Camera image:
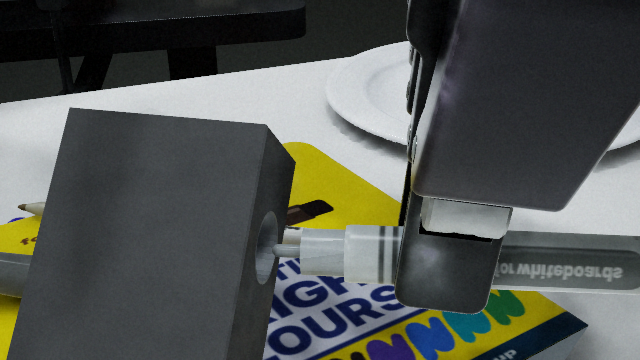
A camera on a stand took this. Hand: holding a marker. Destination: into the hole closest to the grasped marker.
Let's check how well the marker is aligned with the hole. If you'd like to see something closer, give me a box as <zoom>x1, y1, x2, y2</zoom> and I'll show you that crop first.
<zoom>240, 170, 420, 350</zoom>
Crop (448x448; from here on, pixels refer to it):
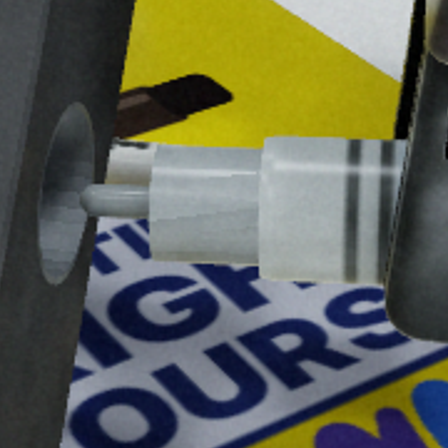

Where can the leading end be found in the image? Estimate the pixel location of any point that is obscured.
[80, 199]

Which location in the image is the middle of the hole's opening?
[67, 193]

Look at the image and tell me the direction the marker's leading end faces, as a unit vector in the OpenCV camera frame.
[-0.99, -0.03, 0.11]

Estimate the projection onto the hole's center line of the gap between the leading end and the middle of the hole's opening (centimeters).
0.13

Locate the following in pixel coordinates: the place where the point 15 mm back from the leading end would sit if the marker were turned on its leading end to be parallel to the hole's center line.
[224, 218]

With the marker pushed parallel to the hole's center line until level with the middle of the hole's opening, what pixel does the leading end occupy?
[67, 198]

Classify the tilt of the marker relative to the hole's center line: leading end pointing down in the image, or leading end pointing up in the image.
down

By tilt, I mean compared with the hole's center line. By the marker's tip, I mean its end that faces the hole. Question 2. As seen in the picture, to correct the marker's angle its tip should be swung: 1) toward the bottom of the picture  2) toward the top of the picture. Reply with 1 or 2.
2

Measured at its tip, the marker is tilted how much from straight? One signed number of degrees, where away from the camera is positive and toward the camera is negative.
-6°

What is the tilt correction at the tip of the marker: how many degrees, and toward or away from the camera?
6° away from the camera

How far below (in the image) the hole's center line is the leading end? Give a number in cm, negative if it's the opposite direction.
0.05

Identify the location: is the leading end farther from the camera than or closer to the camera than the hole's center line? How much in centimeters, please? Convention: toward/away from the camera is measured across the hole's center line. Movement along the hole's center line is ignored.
0.05 cm farther
